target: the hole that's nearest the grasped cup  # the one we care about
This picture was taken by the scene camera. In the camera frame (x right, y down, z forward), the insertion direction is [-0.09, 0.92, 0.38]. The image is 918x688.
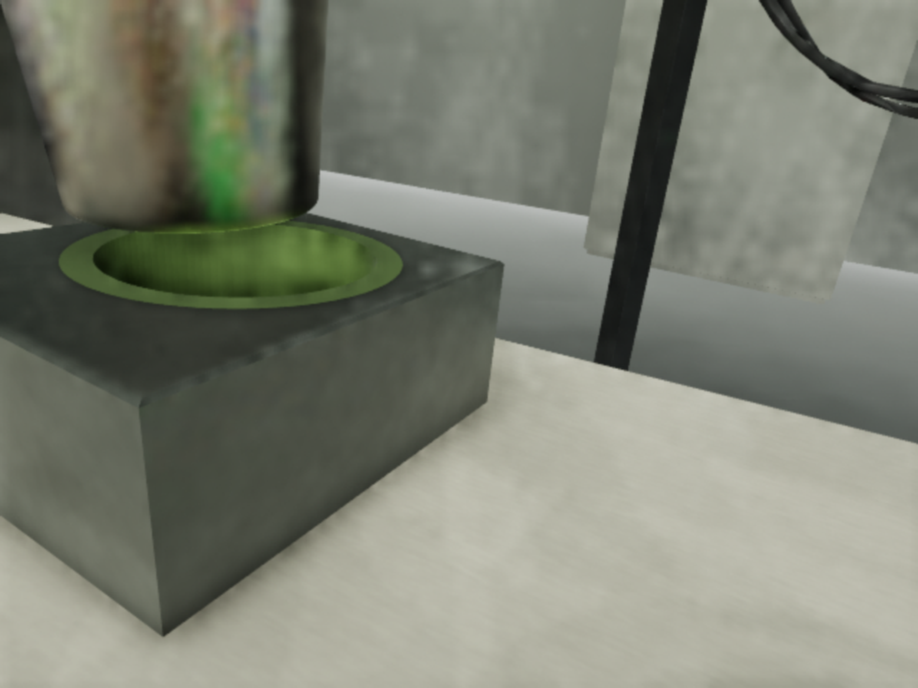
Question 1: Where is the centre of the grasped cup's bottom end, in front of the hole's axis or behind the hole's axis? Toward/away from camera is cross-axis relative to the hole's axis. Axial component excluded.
Behind
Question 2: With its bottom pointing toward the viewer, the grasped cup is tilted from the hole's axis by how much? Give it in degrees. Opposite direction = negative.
-2
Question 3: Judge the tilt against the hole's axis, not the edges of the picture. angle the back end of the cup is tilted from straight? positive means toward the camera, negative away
+2°
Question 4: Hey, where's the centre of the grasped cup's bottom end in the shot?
(198,203)
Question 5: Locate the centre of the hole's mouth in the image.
(243,253)
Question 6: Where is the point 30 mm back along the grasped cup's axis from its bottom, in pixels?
(178,27)
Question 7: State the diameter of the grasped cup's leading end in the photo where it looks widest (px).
255 px
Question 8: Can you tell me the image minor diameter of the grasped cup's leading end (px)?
56 px
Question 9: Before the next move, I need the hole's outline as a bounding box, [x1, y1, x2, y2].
[92, 222, 376, 297]
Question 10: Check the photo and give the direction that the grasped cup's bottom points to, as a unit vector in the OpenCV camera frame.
[-0.05, 0.90, 0.42]
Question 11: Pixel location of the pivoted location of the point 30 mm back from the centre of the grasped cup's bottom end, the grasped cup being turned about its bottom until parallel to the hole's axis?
(188,28)
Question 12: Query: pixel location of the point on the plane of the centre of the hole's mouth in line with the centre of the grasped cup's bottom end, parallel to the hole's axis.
(201,241)
